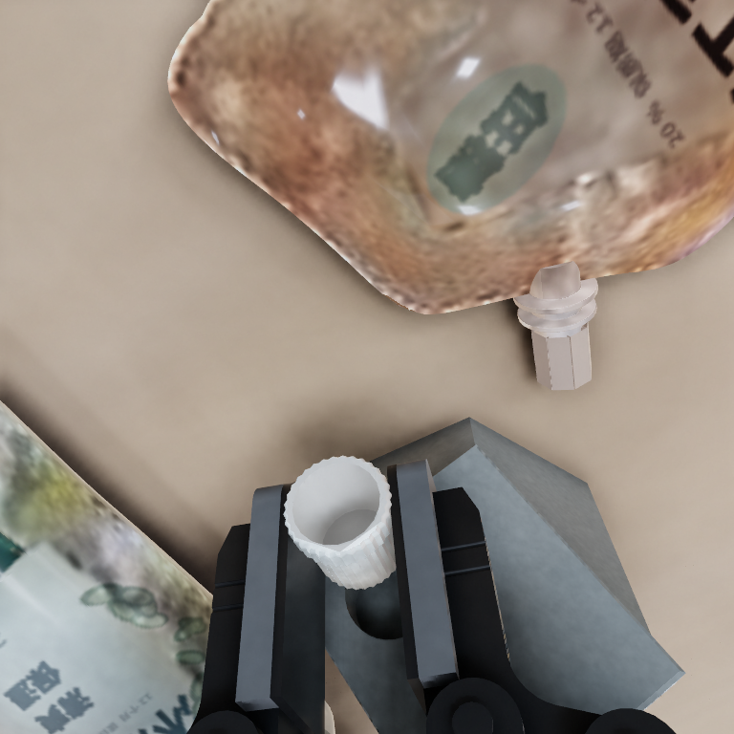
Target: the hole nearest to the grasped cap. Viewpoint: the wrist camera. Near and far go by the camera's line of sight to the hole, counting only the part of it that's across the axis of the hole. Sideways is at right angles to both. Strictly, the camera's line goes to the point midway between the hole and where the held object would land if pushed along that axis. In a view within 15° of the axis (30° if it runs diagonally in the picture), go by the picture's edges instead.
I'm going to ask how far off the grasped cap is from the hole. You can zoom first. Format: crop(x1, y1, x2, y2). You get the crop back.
crop(240, 470, 470, 700)
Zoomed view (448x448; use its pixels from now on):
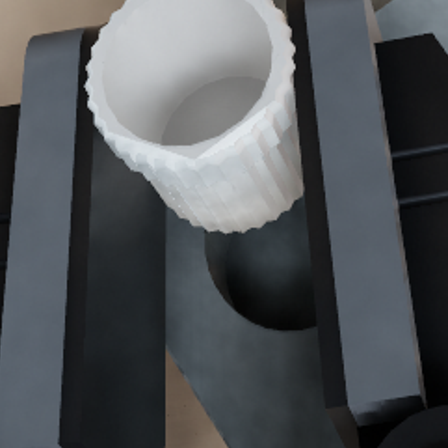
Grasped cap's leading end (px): (237, 152)
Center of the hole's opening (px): (288, 239)
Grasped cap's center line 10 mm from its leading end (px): (210, 104)
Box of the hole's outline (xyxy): [204, 153, 375, 331]
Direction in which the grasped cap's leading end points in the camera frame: [0.22, 0.60, 0.77]
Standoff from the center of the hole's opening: 15.6 mm
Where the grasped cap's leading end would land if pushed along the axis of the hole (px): (266, 200)
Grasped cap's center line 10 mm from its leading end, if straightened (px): (215, 116)
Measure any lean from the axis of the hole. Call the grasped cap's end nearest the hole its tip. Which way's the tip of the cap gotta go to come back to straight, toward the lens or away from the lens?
Away
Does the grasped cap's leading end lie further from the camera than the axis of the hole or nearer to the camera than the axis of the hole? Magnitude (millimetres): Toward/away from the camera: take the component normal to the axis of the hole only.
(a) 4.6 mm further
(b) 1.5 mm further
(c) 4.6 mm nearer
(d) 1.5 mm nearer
a
